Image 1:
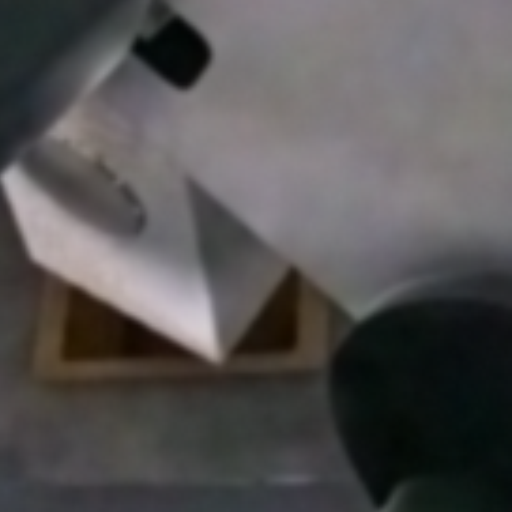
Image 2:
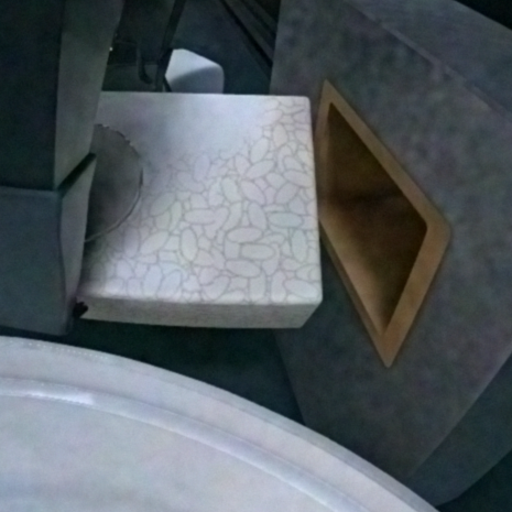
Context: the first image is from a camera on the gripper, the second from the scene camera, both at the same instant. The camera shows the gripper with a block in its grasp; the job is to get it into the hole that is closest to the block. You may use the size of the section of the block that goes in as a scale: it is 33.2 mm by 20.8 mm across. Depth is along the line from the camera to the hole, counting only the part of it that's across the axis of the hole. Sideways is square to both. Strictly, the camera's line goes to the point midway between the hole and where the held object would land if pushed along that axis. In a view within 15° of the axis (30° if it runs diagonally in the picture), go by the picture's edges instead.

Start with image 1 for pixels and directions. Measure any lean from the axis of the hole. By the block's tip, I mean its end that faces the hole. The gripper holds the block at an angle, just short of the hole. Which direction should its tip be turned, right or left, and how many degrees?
Right, 11.7 degrees

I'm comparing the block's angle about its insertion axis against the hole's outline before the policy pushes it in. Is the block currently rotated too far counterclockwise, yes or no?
No.

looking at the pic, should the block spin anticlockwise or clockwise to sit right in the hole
anticlockwise
